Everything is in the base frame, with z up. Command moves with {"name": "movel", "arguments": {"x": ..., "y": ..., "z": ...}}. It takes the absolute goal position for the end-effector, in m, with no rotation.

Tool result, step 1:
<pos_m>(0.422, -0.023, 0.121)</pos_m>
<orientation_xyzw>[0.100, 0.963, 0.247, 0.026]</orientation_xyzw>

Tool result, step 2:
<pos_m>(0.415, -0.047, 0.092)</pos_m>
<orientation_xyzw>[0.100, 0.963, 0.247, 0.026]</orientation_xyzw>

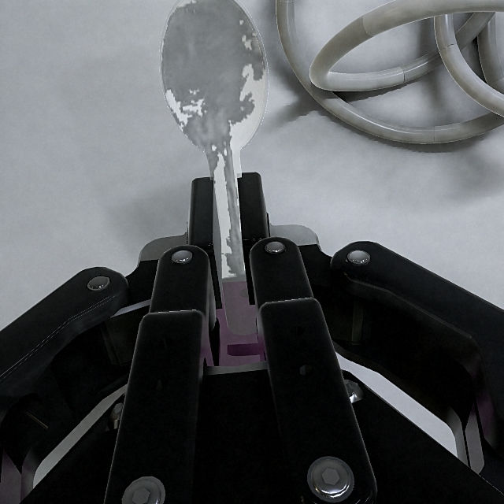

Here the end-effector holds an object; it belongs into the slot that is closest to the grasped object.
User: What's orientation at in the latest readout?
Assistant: [0.100, 0.963, 0.247, 0.026]
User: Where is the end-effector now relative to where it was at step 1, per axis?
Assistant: (-0.007, -0.024, -0.029)
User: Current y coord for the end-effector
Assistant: -0.047 m
